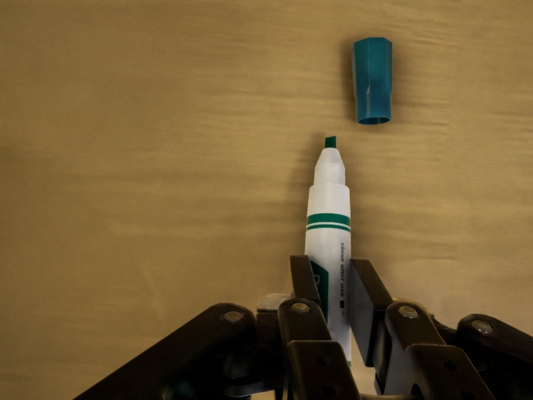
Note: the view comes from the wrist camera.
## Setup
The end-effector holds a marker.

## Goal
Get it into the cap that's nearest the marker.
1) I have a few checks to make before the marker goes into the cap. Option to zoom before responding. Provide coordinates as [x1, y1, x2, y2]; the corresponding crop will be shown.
[250, 60, 440, 250]
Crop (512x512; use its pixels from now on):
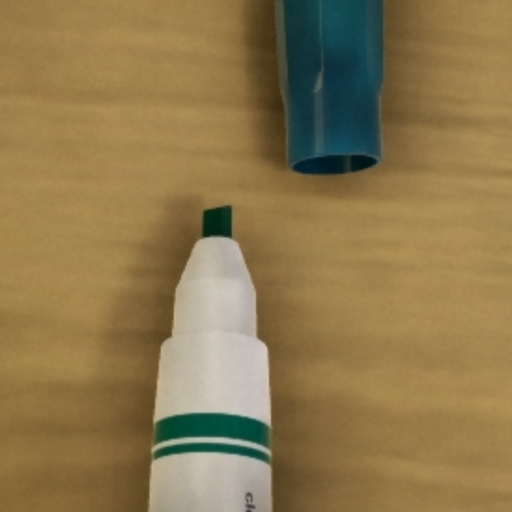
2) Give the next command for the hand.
Tilt the marker's back end 2° right and 15° away from the camera, pivoting on its leading end. Shift the marker 18 mm right and 5 mm away from the camera. Then slide it straight in.
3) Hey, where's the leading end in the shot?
(220, 202)
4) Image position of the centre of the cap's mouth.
(334, 164)
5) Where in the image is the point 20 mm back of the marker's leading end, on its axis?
(217, 322)
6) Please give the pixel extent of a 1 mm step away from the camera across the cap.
1.5
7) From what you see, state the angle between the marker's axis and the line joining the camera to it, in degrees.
64
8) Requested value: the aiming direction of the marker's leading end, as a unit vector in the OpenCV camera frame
[0.07, -0.95, 0.31]
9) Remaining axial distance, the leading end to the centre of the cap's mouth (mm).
6 mm
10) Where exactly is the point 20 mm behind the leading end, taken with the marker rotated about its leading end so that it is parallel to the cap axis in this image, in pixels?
(224, 330)
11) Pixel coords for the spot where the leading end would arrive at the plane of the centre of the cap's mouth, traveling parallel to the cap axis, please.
(219, 165)
